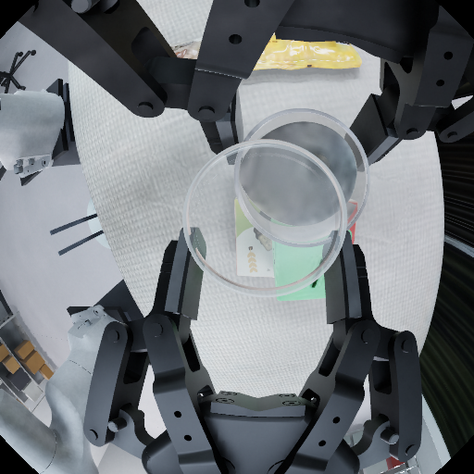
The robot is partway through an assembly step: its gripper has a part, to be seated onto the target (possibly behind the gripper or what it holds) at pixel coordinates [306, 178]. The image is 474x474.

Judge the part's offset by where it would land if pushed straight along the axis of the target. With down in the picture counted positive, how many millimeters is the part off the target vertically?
17 mm

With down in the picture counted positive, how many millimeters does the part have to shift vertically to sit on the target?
-17 mm

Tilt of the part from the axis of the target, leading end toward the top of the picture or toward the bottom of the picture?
up

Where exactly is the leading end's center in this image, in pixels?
(265,222)

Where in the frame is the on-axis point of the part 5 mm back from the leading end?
(265,227)

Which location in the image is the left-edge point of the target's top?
(232,176)

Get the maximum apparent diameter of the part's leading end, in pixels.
157

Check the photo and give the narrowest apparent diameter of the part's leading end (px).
149

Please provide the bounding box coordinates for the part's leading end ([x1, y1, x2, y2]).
[186, 139, 342, 289]

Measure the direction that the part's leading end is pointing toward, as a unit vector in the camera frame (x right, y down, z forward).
[0.09, -0.38, 0.92]

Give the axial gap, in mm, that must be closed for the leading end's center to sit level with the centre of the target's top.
Can't tell exactly from nearly end-on: roughly 0 to 7 mm. A look from the side would help.

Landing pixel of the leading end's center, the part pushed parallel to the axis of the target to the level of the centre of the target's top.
(265,219)

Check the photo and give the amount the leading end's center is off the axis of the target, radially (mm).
24
